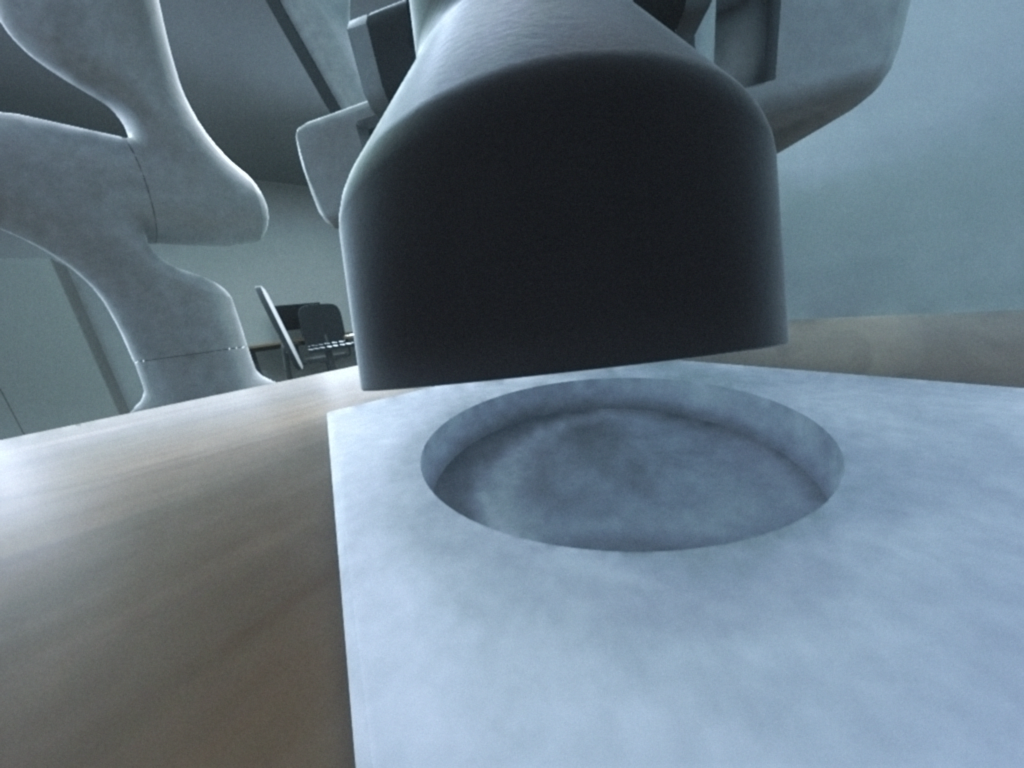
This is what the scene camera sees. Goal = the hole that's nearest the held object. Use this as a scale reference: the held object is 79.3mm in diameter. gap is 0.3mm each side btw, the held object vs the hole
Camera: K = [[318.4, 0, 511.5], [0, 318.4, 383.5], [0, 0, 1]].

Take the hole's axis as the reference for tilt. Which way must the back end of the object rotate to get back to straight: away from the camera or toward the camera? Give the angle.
Toward the camera, 11°
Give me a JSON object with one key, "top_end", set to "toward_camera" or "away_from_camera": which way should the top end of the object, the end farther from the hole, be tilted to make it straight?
{"top_end": "toward_camera"}
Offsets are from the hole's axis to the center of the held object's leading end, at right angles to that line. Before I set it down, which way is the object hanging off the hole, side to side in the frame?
Left
